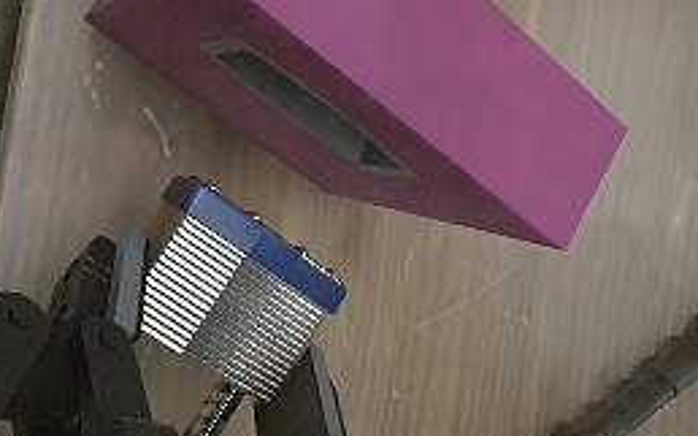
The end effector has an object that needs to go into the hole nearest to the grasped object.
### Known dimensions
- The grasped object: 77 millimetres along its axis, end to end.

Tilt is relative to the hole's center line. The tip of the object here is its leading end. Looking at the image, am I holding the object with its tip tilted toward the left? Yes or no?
No
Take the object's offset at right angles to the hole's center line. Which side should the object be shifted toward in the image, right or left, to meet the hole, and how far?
Left, 6 mm
